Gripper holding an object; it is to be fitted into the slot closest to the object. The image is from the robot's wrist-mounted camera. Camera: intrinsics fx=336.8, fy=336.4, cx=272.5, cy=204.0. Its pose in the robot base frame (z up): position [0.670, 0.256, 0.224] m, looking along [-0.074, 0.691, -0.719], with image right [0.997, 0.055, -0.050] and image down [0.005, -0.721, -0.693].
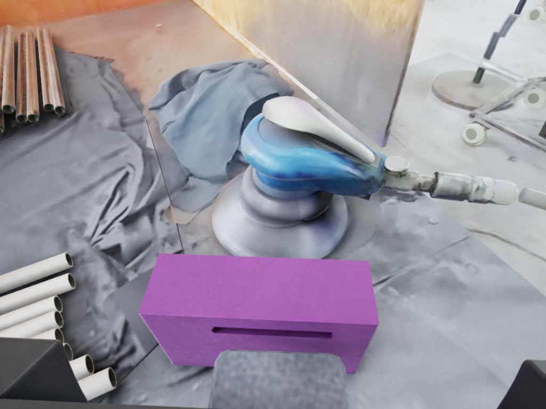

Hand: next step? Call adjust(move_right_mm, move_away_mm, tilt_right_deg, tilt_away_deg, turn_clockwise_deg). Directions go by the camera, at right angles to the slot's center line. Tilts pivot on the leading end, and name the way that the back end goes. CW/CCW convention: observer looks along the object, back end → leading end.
adjust(-4.1, 3.7, -1, 2, 0)

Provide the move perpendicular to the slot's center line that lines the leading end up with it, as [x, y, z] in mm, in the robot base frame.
[-4.3, 0.0, -3.4]

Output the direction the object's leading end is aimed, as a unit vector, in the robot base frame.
[-0.01, 1.00, -0.03]

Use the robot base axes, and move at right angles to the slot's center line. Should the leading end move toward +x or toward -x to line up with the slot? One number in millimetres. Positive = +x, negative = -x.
-4.3
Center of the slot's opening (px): [272, 332]
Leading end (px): [279, 351]
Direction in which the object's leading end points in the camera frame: [0.04, -0.70, 0.71]
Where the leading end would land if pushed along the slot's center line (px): [280, 330]
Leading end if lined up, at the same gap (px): [271, 353]
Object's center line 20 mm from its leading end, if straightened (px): [278, 398]
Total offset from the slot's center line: 5.5 mm
